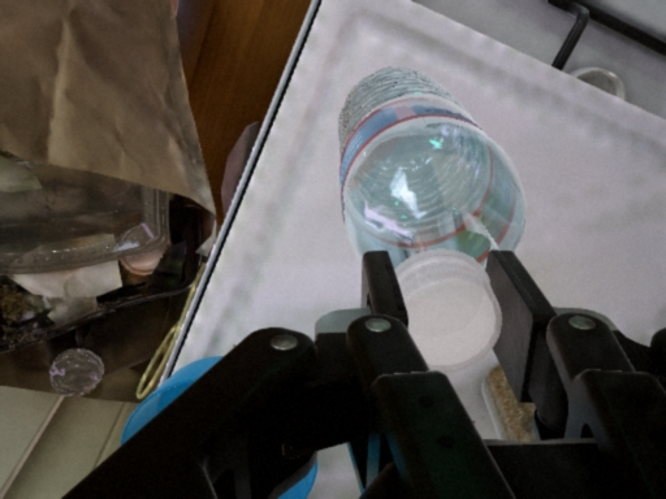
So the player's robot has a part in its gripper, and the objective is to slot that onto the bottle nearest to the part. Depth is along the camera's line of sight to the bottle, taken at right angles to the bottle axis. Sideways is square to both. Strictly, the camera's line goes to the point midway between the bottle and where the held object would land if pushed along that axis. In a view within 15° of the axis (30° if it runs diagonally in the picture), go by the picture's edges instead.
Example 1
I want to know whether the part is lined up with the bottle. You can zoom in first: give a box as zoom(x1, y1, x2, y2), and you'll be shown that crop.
zoom(250, 110, 550, 410)
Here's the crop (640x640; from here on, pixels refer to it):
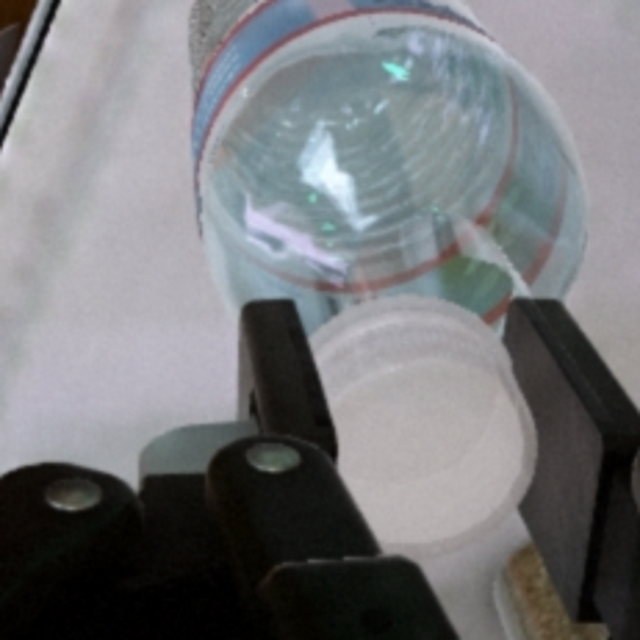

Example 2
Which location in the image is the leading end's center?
x=398, y=400

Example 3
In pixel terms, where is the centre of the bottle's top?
x=449, y=342

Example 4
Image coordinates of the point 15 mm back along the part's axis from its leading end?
x=420, y=465

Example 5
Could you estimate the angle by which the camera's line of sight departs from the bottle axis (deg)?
27°

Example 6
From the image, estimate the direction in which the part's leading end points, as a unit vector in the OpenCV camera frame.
[-0.02, -0.42, 0.91]

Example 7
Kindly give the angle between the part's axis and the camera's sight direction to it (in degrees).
31°

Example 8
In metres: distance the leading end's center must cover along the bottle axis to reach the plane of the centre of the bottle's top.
0.0164 m

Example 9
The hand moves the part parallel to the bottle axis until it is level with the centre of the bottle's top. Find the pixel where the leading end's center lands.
x=378, y=344
